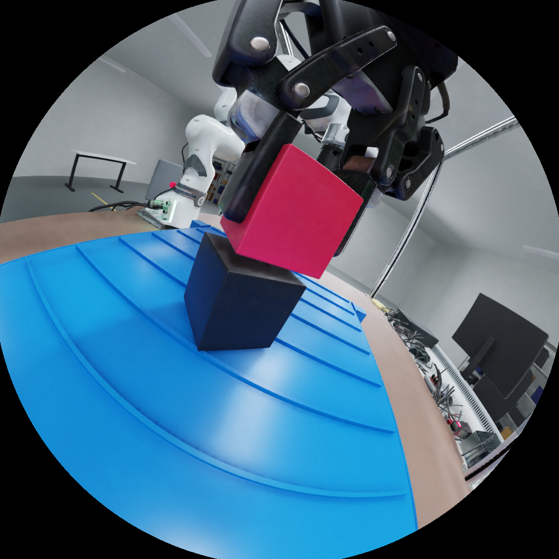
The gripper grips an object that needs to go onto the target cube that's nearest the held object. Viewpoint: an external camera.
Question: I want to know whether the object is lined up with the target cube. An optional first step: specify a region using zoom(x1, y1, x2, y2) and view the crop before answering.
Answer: zoom(180, 140, 410, 370)
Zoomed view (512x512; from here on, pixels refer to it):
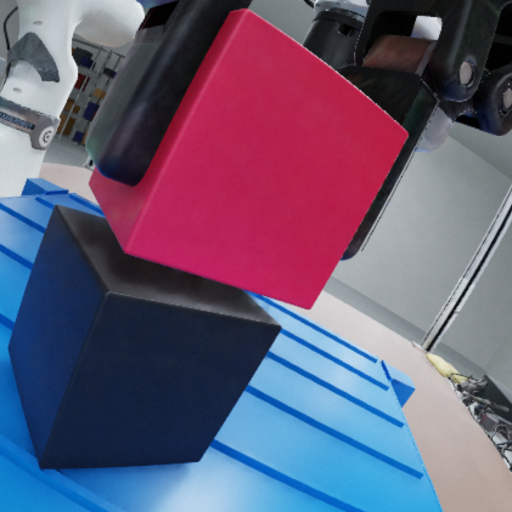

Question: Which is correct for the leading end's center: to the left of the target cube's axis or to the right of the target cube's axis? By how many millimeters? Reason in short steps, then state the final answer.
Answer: Leading end at [190, 241], target cube at [163, 260]
Gap along the axis ≈ 5.1 mm
Pushed straight on, it lands at [178, 266]
Its miss has a component of 15.8 px right
Scale that way ≈ 5.46 px/mm
Offset = 15.8 / 5.46 = 2.9 mm
So: 2.9 mm right

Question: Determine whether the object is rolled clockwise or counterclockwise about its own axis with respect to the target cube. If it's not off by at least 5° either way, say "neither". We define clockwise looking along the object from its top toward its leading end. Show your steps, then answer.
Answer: Across its leading end, its midline runs from [100, 211] to [263, 267]
Matched to the target cube, that would run from [103, 216] to [257, 262]
So it's rolled about 7° clockwise
So: clockwise

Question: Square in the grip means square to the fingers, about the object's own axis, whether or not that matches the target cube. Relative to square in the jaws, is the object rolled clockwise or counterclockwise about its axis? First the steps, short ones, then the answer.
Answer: Across its leading end, its midline runs from [100, 211] to [263, 267]
Square in the fingers, that would run from [101, 213] to [261, 266]
So it's rolled about 2° clockwise
So: clockwise

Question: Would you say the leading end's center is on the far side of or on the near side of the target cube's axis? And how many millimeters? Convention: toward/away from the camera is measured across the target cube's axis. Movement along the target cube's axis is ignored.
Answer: 1.1 mm to the far side

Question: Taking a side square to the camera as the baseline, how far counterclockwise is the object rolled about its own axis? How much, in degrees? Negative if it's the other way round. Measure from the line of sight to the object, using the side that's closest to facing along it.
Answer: 28

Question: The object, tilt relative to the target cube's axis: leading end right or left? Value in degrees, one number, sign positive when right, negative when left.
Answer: 0

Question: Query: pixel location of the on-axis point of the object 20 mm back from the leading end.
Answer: [240, 142]

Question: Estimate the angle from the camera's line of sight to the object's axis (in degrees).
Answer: 77

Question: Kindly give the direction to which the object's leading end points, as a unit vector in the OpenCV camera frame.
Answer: [-0.45, 0.83, 0.32]

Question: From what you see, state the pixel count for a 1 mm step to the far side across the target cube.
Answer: 1.5

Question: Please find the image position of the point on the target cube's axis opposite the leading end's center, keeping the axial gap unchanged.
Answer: [175, 236]

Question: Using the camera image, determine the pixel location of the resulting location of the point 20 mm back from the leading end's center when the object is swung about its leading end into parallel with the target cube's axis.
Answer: [241, 142]
